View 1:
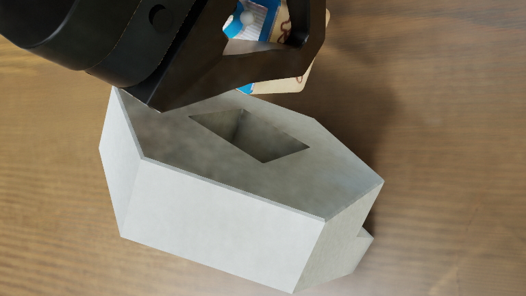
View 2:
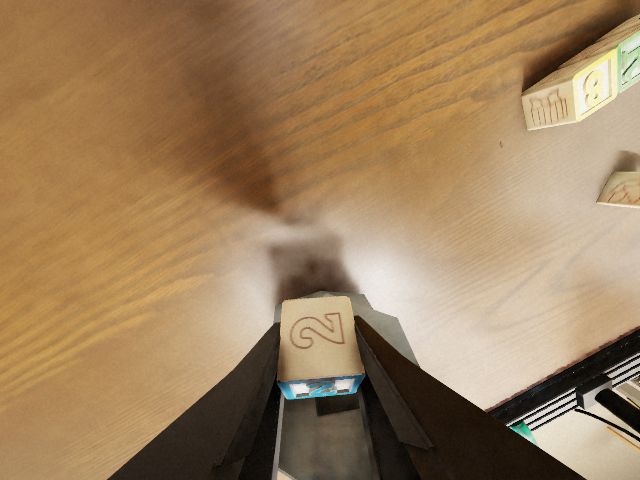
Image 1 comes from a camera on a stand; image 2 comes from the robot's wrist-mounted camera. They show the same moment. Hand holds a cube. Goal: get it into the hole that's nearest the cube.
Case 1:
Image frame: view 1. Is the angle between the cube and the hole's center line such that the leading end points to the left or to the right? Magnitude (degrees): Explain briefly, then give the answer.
Leading end at (244, 77)
20 mm back along its center line: (262, 20)
If it were straight, that would be at (263, 20)
The difference has a component of 1.0 px to the left
At about 3.09 px/mm, that's 1.0 / 3.09 = 0.3 mm
Its tail end leans asin(0.3 / 20) = 1° that way, so its leading end points to the right
Answer: Right, 1°
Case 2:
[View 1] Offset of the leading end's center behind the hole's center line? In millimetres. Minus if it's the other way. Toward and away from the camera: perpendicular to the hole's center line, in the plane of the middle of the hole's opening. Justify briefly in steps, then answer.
View 1: leading end at (244, 77), hole at (251, 132)
View 2: leading end at (319, 358), hole at (342, 372)
Let g be the gap along the axis, d the offset away from view 1's camera, and s the offset to the right in view 1
s ≈ -8.4 mm
In view 1 it looks 16.7 mm out along the axis: 0.94 g + 0.35 d + 0.01 s = 16.7
In view 2 it looks -12.3 mm across the axis (right is positive): -0.88 d + 0.47 s = -12.3
Solving: g = 14.3 mm, d = 9.5 mm
Answer: +9.5
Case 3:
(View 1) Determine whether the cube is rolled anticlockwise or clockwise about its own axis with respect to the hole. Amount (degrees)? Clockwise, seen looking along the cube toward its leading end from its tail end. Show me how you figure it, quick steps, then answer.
Across its leading end, its midline runs from (214, 61) to (277, 95)
Matched to the hole, that would run from (212, 61) to (278, 95)
So it's rolled about 4° clockwise
Answer: Clockwise, 4°
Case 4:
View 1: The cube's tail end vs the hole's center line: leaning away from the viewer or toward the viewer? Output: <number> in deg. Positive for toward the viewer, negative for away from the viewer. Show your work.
If it were straight, the cube would be seen about 76° from end-on
It's seen about 76° from end-on
Its tail end leans 76 - 76 = 0°
Answer: 0
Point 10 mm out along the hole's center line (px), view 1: (261, 105)
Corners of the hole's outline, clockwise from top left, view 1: (187, 116), (242, 108), (310, 147), (263, 163)
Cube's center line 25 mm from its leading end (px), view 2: (318, 337)
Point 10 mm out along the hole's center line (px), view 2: (344, 366)
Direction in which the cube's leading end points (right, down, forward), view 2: [0.00, 0.74, 0.68]
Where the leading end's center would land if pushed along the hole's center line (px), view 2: (318, 367)
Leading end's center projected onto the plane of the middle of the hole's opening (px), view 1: (231, 115)
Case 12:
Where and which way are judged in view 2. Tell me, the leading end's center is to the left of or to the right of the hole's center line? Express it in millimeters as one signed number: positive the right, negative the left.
-12.6
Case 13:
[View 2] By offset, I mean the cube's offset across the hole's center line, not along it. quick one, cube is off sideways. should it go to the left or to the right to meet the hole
to the right
